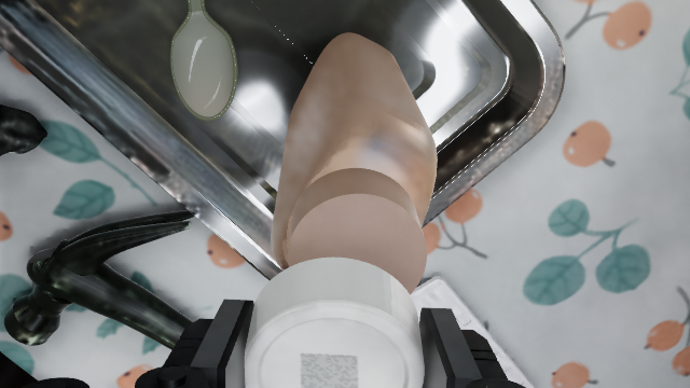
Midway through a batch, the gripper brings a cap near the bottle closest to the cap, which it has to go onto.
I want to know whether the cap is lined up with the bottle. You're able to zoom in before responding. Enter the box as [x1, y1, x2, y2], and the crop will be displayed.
[200, 48, 540, 388]
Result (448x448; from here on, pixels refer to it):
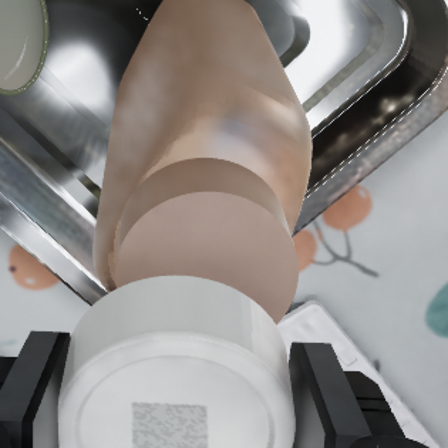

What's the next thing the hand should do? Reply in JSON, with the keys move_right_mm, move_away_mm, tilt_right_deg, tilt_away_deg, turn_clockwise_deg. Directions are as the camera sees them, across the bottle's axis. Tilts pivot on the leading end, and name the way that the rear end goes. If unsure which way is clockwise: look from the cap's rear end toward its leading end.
{"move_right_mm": 7.0, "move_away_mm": -9.8, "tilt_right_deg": 2, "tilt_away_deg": -4, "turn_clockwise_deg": 0}

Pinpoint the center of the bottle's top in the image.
(207, 276)

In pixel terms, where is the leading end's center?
(176, 367)

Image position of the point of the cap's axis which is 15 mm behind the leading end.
(175, 423)

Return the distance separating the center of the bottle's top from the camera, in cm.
17.2 cm

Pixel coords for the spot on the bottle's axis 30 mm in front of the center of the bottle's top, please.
(216, 363)

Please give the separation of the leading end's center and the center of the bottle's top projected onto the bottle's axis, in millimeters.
16.3 mm

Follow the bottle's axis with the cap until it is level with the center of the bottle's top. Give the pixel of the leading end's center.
(175, 321)

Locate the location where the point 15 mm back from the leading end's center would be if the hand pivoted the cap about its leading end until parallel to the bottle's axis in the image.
(178, 419)
